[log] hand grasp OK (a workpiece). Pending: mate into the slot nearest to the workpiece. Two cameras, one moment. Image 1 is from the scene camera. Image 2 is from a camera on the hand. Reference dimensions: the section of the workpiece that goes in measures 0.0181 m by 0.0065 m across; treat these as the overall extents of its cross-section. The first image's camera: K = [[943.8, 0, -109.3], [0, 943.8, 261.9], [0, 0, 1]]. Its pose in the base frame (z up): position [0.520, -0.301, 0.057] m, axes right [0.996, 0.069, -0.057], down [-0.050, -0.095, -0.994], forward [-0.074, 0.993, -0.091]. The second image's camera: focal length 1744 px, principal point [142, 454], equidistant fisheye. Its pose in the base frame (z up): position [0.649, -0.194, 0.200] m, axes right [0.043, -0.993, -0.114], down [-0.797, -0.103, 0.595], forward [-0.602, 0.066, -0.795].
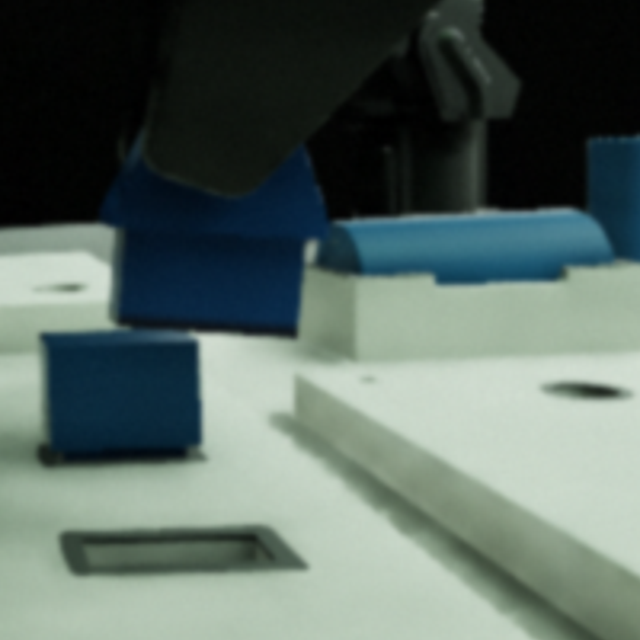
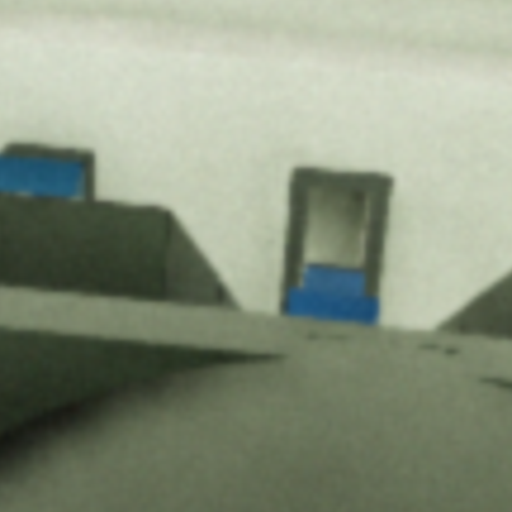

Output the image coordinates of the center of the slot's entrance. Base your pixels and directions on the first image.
[174, 549]
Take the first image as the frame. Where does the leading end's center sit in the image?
[199, 328]
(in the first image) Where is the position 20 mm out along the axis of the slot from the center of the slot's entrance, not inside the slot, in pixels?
[169, 366]
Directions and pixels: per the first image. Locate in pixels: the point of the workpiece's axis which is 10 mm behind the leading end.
[207, 234]
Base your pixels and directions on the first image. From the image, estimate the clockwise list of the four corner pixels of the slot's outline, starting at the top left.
[79, 538], [255, 533], [278, 561], [89, 566]
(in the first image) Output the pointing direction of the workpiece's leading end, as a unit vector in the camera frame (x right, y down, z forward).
[-0.05, 0.99, 0.09]
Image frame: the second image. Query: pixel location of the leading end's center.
[325, 340]
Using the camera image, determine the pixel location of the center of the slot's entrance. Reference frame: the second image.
[333, 258]
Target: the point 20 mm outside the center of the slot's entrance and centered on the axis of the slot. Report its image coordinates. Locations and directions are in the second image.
[329, 347]
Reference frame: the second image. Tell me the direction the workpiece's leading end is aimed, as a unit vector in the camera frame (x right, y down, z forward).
[0.12, -0.50, 0.86]
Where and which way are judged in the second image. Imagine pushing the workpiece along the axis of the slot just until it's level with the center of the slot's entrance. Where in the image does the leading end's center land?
[330, 233]
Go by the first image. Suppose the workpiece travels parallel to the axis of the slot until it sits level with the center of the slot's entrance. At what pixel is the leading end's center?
[205, 545]
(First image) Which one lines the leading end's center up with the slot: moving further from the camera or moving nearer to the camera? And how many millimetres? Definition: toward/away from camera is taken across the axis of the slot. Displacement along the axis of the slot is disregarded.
Nearer, 1.4 mm
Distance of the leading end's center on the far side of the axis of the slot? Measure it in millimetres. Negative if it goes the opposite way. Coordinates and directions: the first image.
1.4
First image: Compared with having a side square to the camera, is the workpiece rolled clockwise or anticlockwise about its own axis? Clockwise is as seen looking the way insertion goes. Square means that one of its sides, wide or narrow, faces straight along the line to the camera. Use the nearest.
Anticlockwise
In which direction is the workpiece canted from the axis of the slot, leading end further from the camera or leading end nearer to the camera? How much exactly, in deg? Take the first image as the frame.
Nearer, 2°
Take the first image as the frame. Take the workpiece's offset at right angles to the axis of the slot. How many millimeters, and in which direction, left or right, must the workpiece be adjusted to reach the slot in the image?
3.2 mm, left
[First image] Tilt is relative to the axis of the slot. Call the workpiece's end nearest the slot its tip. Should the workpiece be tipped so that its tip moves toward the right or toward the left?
Its tip should move toward the right.
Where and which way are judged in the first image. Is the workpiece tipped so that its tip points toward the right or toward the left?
Its tip points toward the left.
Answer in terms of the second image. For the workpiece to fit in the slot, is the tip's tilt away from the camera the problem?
Yes
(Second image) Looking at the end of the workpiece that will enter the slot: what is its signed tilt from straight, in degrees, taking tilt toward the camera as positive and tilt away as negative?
-6°
